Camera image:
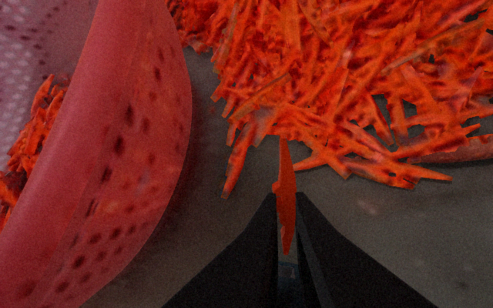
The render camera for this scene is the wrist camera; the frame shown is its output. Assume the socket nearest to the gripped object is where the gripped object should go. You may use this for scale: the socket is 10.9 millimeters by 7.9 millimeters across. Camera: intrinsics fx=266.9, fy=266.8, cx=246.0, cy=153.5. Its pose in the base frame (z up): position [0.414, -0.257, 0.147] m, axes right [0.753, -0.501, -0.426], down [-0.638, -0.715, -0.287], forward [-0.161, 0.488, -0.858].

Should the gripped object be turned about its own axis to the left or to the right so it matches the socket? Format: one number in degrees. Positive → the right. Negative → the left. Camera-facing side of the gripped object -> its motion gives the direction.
-6
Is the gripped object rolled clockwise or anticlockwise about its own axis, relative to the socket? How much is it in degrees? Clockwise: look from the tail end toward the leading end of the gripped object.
Anticlockwise, 6°
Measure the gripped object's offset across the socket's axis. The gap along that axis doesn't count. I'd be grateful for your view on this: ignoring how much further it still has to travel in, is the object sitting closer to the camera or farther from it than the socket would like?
closer
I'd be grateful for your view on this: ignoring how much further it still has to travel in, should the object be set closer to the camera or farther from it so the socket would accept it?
farther
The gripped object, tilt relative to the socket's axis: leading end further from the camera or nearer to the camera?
Further
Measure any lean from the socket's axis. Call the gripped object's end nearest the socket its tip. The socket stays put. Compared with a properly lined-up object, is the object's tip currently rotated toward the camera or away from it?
The tip is rotated 14° away from the camera.
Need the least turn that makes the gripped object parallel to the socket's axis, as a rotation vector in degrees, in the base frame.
[-8, 13, -4]
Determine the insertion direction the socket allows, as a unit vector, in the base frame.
[-0.76, -0.56, -0.33]
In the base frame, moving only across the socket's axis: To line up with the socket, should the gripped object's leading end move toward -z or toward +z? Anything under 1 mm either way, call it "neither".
-z
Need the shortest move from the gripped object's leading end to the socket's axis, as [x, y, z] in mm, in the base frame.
[0.4, 3.2, -6.4]
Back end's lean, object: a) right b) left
b
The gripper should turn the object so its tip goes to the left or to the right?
So the tip goes to the left.
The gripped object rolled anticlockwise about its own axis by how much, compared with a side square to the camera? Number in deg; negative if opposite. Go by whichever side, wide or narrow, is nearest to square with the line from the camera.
8
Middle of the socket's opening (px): (281, 270)
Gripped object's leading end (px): (285, 250)
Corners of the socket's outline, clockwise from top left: (268, 263), (292, 267), (294, 278), (268, 273)
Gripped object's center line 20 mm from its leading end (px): (285, 207)
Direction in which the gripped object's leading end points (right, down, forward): [0.05, 0.94, 0.33]
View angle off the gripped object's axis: 51°
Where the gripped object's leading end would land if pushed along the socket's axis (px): (279, 279)
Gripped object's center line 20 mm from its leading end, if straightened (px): (293, 203)
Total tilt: 16°
